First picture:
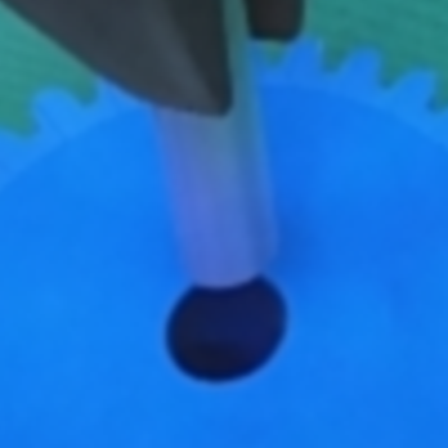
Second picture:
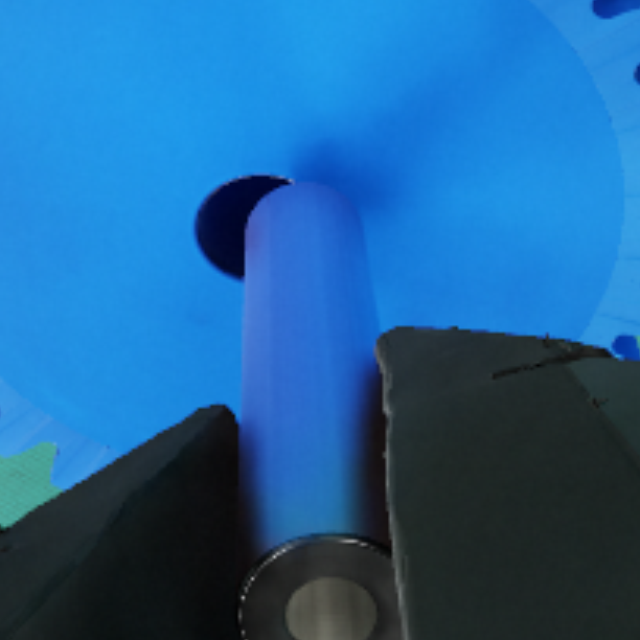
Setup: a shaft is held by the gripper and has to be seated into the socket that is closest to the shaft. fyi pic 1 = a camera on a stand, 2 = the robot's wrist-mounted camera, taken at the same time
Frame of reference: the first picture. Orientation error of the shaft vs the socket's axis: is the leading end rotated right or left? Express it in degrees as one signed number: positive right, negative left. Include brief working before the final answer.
Leading end at [231, 251]
10 mm back along its center line: [220, 191]
If it were straight, that would be at [229, 200]
The difference has a component of 7.8 px left
At about 8.48 px/mm, that's 7.8 / 8.48 = 0.9 mm
Its tail end leans asin(0.9 / 10) = 5° that way, so its leading end points right
Answer: 5
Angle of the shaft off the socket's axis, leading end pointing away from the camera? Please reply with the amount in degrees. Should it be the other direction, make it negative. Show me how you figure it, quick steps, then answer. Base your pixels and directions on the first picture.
If it were straight, the shaft would be seen about 35° from end-on
It's seen about 45° from end-on
Its tail end leans 45 - 35 = 10° away from the camera, so its leading end points towards the camera
Answer: -10
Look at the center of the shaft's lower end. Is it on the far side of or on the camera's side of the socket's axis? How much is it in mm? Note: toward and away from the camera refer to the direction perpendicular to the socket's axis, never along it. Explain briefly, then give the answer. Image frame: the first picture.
The first picture: leading end at [231, 251], socket at [227, 324]
The second picture: leading end at [304, 234], socket at [262, 231]
Let g be the gap along the axis, d the offset away from the first picture's camera, and s the offset to the right in the first picture
s ≈ 0.9 mm
In the first picture it looks 8.3 mm out along the axis: 0.53 g + 0.85 d = 8.3
In the second picture it looks 0.0 mm out along the axis: 0.6 g - 0.65 d + 0.47 s = 0.0
Solving: g = 5.9 mm, d = 6.1 mm
Answer: Far side, 6.1 mm
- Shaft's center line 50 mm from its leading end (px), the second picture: [328, 579]
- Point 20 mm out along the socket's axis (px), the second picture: [255, 360]
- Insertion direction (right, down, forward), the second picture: [0.05, -0.50, 0.87]
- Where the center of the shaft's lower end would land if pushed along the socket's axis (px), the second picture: [305, 200]
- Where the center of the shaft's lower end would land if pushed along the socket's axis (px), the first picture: [232, 279]
